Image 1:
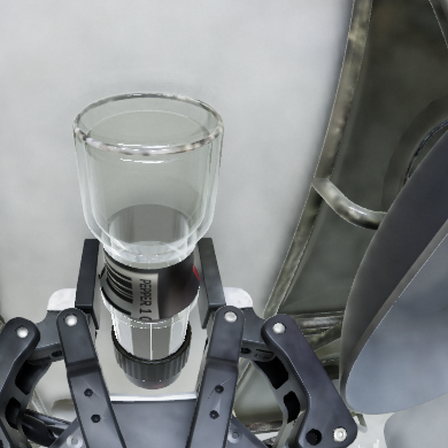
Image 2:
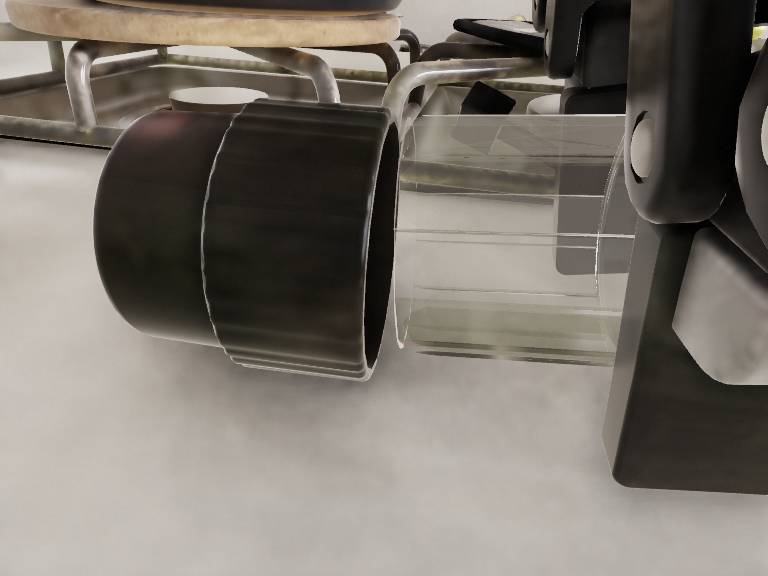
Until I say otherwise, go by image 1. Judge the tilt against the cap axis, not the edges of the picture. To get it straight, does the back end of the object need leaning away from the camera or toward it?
Away from the camera

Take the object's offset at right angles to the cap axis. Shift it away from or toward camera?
Away

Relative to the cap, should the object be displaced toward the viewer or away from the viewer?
Away from the viewer
